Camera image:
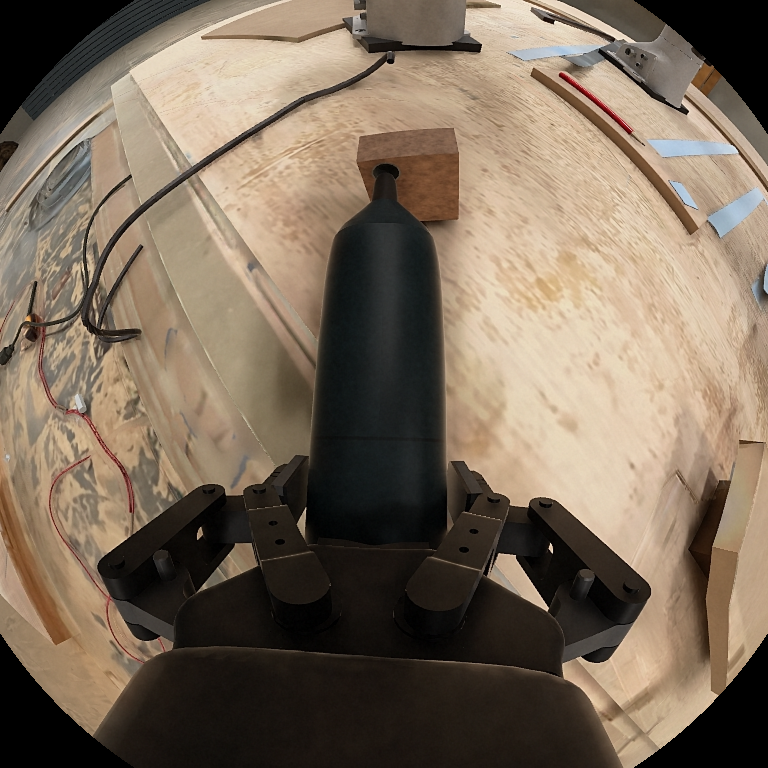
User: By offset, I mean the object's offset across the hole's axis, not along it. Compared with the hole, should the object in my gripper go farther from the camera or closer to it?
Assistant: It should go closer to the camera.

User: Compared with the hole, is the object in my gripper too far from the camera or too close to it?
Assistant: It's too far from the camera.

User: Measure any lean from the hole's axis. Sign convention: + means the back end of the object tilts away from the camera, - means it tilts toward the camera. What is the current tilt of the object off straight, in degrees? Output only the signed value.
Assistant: -4

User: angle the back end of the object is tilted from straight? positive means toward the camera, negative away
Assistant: +4°
